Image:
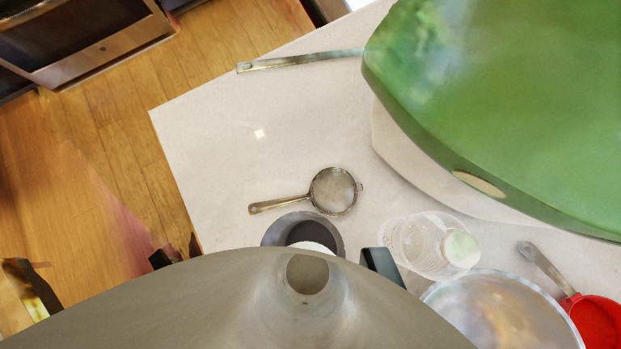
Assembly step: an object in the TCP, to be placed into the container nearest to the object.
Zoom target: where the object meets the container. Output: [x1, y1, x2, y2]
[220, 129, 440, 349]
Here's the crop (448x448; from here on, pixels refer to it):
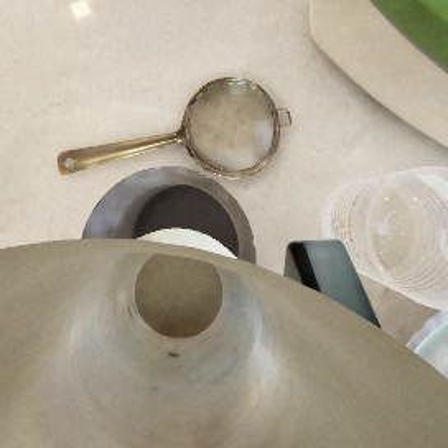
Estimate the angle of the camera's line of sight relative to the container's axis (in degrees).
7°
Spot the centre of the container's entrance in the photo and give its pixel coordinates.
(167, 257)
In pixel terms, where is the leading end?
(180, 285)
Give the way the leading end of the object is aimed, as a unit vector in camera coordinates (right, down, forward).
[-0.01, 0.28, 0.96]
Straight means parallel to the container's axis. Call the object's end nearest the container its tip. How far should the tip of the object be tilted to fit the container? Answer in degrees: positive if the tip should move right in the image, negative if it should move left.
+4°
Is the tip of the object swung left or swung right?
It's swung left.
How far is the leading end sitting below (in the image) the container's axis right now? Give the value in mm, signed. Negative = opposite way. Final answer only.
11
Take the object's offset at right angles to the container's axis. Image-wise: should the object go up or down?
Up
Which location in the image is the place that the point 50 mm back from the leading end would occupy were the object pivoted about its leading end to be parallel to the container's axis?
(170, 304)
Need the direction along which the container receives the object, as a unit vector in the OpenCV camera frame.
[0.06, 0.21, 0.98]
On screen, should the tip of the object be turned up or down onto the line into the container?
up
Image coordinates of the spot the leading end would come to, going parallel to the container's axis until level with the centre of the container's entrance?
(180, 284)
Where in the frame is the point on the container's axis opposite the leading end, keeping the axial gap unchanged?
(166, 258)
